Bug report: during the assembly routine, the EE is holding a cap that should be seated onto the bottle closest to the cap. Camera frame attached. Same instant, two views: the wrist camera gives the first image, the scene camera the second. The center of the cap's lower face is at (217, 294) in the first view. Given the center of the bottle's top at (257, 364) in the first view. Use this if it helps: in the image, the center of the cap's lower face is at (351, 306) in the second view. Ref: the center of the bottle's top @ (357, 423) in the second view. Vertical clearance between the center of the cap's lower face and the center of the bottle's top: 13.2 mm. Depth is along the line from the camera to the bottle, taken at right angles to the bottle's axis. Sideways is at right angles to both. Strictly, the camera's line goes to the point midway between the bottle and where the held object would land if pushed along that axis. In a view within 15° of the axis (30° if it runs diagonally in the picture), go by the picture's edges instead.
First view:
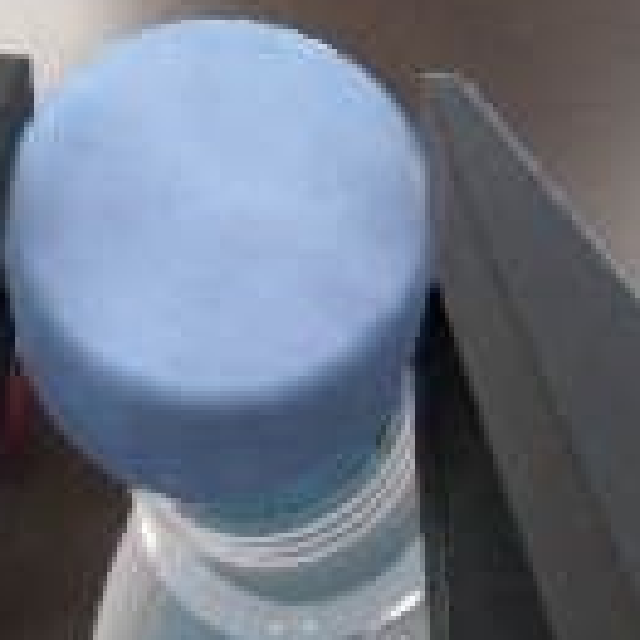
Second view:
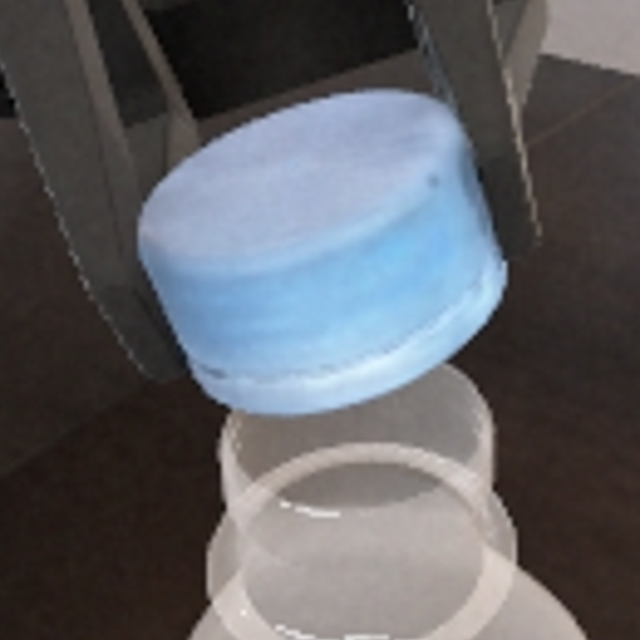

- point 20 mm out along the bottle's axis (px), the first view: (192, 242)
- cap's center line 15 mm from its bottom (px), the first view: (219, 197)
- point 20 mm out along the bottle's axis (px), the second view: (350, 247)
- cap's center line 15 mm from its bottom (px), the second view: (298, 170)
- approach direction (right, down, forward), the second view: [-0.01, 0.90, 0.43]
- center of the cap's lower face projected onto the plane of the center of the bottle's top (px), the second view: (356, 419)
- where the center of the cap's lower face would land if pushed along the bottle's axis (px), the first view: (258, 371)

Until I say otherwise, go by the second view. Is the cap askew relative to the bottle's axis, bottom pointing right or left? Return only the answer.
right

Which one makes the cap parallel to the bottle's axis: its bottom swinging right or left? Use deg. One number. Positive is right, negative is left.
-16

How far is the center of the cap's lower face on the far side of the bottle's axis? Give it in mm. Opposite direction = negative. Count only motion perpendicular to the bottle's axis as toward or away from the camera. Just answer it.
0.6
